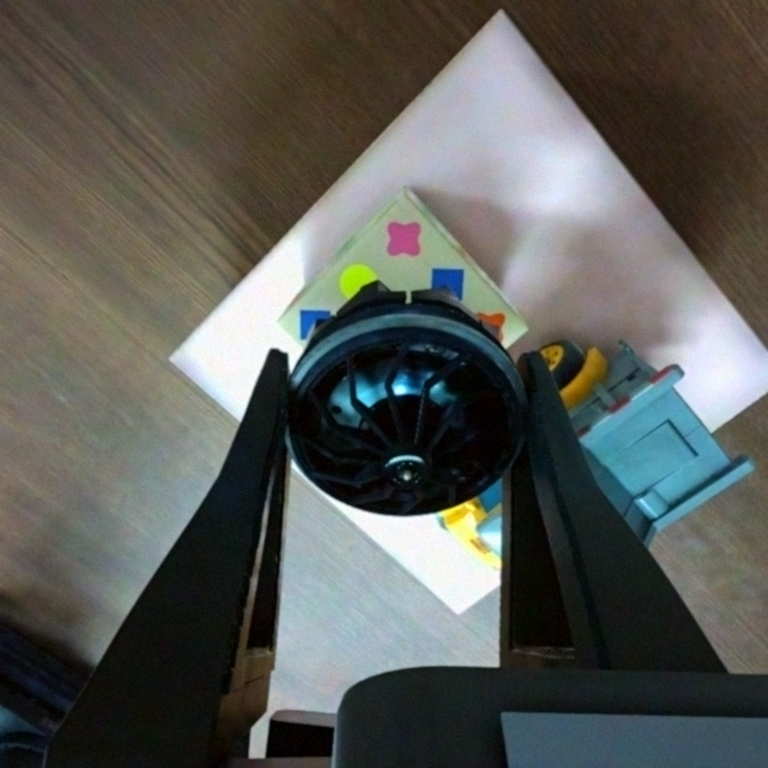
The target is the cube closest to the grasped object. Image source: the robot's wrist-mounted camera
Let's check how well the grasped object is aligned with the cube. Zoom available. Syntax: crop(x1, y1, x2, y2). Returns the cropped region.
crop(300, 40, 730, 470)
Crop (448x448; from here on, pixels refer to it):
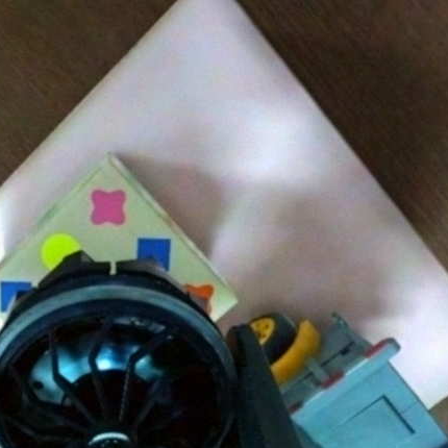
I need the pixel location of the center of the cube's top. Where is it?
(105, 298)
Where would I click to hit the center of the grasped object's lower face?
(108, 343)
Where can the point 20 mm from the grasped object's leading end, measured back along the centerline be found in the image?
(110, 394)
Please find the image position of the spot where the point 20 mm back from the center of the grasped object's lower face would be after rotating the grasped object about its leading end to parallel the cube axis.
(108, 375)
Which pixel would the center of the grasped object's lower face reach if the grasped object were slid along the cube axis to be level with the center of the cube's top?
(107, 298)
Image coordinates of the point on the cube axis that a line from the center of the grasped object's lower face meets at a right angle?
(106, 344)
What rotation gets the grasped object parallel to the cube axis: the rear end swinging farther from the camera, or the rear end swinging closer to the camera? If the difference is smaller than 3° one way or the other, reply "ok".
Closer
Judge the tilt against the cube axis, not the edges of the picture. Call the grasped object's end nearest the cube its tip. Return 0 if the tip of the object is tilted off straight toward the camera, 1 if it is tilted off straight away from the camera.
0
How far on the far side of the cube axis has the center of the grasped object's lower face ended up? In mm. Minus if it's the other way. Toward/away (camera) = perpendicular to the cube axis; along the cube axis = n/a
-0.3
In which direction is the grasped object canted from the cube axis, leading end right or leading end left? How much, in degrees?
1° left
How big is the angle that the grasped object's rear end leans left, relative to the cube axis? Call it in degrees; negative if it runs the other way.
-1
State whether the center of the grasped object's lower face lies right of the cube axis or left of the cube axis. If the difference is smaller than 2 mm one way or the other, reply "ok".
ok
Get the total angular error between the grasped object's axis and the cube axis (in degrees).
13
